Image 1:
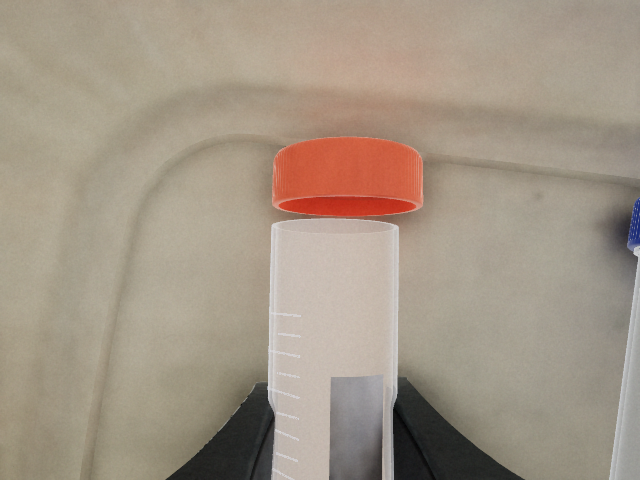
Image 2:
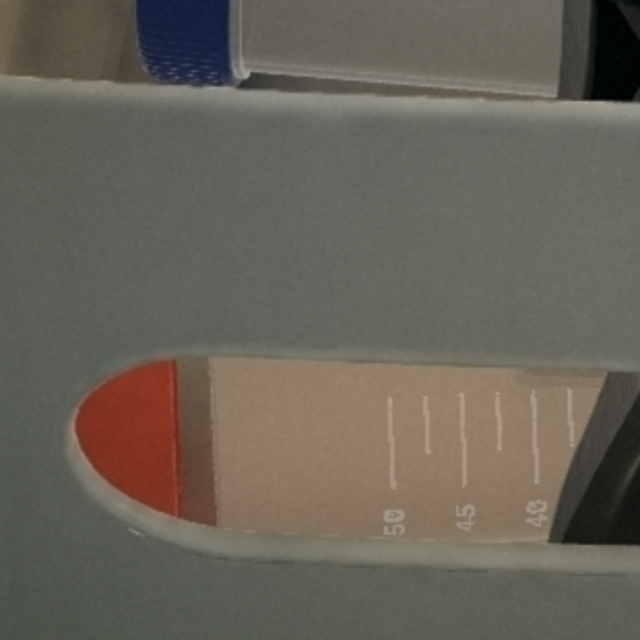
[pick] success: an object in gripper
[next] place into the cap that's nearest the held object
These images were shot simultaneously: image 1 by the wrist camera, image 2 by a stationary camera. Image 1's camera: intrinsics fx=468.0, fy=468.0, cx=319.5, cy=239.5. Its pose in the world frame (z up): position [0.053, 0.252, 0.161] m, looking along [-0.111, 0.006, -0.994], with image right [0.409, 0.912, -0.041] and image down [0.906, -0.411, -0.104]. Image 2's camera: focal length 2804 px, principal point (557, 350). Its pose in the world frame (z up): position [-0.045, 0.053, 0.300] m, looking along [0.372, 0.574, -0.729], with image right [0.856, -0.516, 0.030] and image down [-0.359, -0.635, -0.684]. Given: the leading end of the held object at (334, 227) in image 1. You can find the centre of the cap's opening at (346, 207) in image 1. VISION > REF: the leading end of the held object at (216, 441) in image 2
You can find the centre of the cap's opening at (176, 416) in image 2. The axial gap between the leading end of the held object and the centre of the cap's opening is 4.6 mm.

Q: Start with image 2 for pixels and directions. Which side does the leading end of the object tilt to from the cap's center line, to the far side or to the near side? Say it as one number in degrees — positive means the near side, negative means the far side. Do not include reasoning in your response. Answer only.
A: -1

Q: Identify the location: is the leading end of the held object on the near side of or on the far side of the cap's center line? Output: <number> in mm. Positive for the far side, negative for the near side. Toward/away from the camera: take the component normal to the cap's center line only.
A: -0.7

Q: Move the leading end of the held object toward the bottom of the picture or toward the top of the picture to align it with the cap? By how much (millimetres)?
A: 3.1 mm up

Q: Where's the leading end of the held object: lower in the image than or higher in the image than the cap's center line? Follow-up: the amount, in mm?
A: 3.1 mm lower

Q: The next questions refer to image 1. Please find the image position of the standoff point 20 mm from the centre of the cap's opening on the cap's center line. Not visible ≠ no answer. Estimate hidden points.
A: (345, 293)

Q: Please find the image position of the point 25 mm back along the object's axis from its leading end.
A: (333, 334)

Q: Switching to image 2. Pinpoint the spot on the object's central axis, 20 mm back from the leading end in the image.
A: (386, 432)

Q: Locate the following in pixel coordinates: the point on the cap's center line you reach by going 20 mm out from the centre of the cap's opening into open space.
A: (346, 410)

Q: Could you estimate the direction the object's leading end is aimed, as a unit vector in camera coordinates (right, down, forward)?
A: [-0.99, 0.05, -0.10]

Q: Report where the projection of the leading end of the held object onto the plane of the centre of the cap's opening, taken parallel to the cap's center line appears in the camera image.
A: (176, 442)

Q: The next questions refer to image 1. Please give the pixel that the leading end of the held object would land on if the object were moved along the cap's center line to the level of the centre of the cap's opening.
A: (335, 208)

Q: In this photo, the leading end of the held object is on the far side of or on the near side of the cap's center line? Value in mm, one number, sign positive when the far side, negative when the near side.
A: 1.5

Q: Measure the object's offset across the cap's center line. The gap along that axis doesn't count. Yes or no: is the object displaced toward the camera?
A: No
